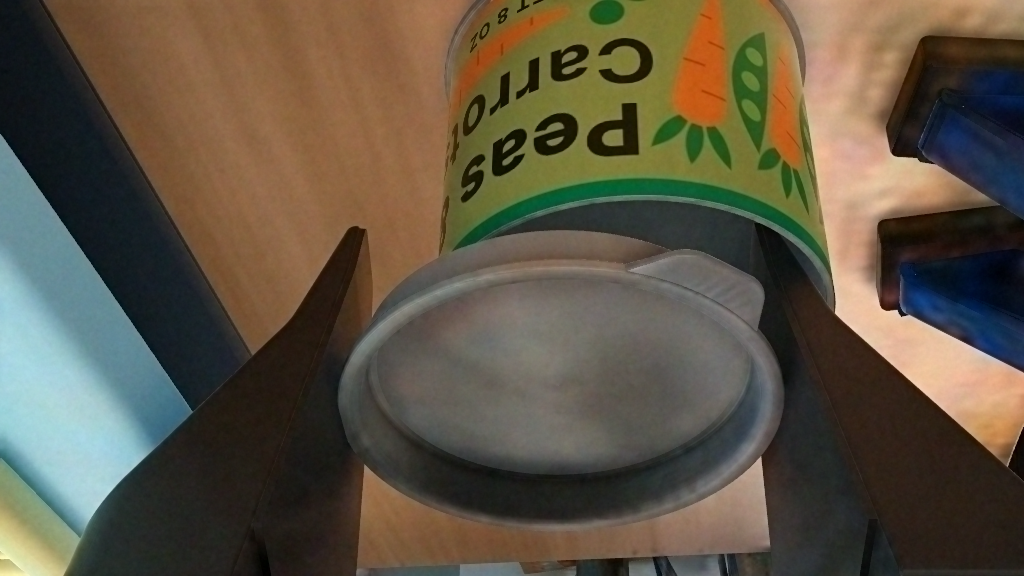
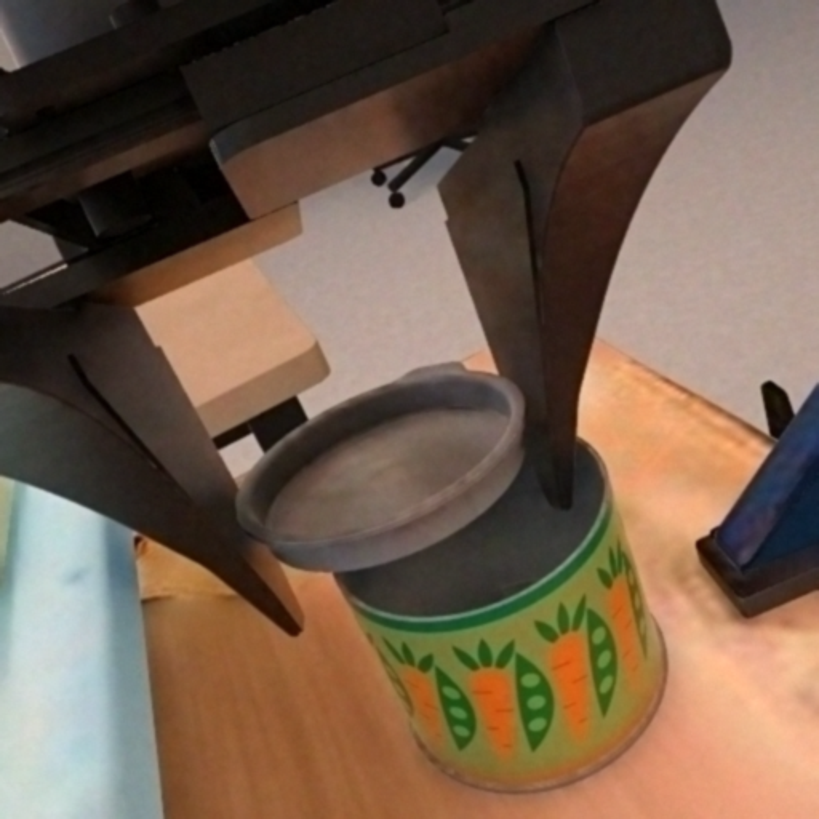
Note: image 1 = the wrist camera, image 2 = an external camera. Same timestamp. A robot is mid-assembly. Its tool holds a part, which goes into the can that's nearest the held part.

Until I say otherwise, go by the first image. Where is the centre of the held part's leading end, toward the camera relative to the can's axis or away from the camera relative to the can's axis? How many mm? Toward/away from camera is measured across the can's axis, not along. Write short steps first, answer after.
The first image: leading end at (558, 365), can at (632, 322)
The second image: leading end at (393, 483), can at (464, 510)
Let g be the gap along the axis, d the offset away from the first image's camera, and s the offset to the right in the first image
s ≈ -11.5 mm
In the first image it looks 6.0 mm out along the axis: 0.83 g + 0.56 d + 0.02 s = 6.0
In the second image it looks 11.1 mm out along the axis: 0.8 g - 0.59 d + 0.06 s = 11.1
Solving: g = 11.0 mm, d = -5.1 mm
Answer: Toward, 5.1 mm
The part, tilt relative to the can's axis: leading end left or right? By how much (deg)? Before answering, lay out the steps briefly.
Leading end at (558, 365)
10 mm back along its center line: (559, 419)
If it were straight, that would be at (558, 423)
The difference has a component of 1.6 px right
At about 6.81 px/mm, that's 1.6 / 6.81 = 0.2 mm
Its rear end leans asin(0.2 / 10) = 1° that way, so its leading end points left
Answer: Left, 1°
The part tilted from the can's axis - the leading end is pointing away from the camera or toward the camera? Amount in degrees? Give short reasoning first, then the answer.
Leading end at (558, 365)
10 mm back along its center line: (559, 419)
If it were straight, that would be at (558, 423)
The difference has a component of 3.5 px toward the camera
At about 3.37 px/mm, that's 3.5 / 3.37 = 1.0 mm
Its rear end leans asin(1.0 / 10) = 6° that way, so its leading end points away from the camera
Answer: Away, 6°
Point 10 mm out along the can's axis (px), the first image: (634, 376)
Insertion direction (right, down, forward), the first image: [0.02, -0.81, 0.58]
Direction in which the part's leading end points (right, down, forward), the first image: [0.01, -0.75, 0.66]
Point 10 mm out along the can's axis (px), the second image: (449, 475)
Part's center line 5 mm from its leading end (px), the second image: (384, 464)
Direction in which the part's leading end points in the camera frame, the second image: [0.35, 0.85, 0.39]
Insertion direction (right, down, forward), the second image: [0.34, 0.80, 0.49]
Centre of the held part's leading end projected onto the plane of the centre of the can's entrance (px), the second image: (410, 521)
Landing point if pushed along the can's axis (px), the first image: (559, 305)
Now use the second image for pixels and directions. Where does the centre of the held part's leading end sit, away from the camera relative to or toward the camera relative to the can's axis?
Away
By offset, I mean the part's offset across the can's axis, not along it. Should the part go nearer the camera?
Yes
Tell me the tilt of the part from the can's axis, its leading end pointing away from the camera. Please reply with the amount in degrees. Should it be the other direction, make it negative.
-6
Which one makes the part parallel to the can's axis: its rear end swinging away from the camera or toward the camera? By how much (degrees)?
Toward, 6°
